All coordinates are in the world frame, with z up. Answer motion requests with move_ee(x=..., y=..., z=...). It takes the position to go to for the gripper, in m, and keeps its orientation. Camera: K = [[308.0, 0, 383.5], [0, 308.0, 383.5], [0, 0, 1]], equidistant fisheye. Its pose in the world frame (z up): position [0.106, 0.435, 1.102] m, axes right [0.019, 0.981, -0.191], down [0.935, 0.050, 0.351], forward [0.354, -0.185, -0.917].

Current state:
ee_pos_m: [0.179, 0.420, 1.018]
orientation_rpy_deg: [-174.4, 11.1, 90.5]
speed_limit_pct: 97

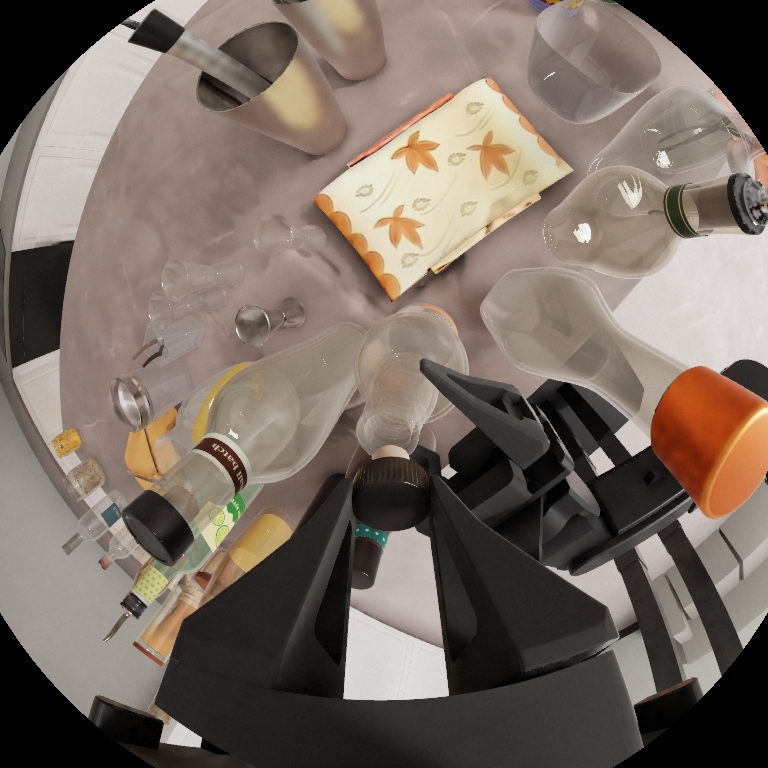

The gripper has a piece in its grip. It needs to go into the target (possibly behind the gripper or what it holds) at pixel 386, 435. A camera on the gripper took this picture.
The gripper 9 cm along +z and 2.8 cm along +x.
move_ee(x=0.207, y=0.420, z=1.108)
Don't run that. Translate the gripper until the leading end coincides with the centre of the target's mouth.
move_ee(x=0.180, y=0.415, z=0.999)
